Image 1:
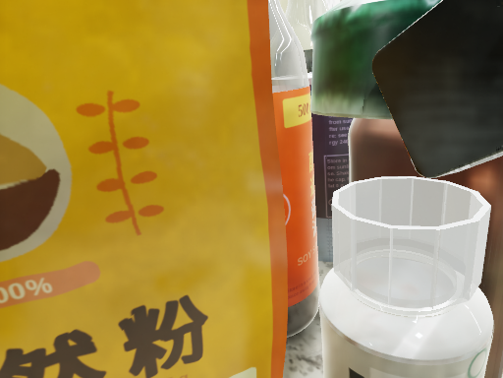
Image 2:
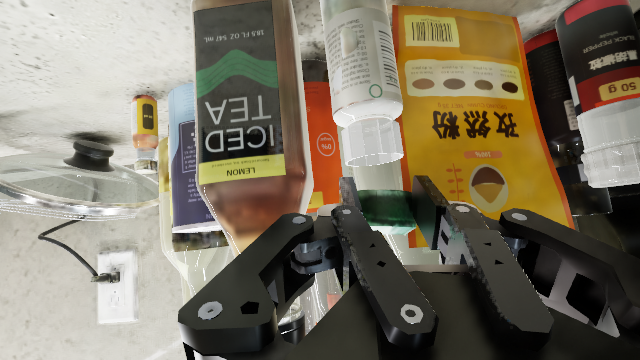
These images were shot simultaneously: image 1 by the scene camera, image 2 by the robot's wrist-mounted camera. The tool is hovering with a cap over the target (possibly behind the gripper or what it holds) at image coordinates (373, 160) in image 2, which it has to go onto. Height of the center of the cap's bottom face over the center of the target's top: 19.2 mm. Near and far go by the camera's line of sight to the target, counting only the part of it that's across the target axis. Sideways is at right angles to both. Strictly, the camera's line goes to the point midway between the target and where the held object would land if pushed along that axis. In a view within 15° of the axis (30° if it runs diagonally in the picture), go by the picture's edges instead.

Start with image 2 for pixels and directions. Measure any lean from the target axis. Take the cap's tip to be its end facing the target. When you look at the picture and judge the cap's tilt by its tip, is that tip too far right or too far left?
The tip is too far right.

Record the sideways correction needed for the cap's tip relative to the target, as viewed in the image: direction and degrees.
Left, 7°

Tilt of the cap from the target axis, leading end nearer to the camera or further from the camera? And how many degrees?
further, 1°

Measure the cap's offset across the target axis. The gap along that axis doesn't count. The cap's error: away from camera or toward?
Away from the camera.

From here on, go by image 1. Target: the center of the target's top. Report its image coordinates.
(404, 198)

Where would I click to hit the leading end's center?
(400, 115)

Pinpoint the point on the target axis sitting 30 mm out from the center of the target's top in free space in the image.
(410, 63)

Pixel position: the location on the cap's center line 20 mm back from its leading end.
(411, 16)

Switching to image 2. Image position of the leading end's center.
(378, 193)

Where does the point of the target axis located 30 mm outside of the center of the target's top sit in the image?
(380, 212)

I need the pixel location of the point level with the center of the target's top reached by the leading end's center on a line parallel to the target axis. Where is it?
(374, 160)

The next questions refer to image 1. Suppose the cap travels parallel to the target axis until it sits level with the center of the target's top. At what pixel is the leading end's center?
(397, 197)

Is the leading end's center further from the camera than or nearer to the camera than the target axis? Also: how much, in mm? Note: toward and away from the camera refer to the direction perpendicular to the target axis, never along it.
further, 0.4 mm

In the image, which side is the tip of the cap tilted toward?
Left

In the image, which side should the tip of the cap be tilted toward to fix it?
Right

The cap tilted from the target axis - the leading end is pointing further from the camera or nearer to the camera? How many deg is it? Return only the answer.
nearer, 6°

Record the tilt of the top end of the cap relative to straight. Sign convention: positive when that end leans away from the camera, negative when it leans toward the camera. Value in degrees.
6°
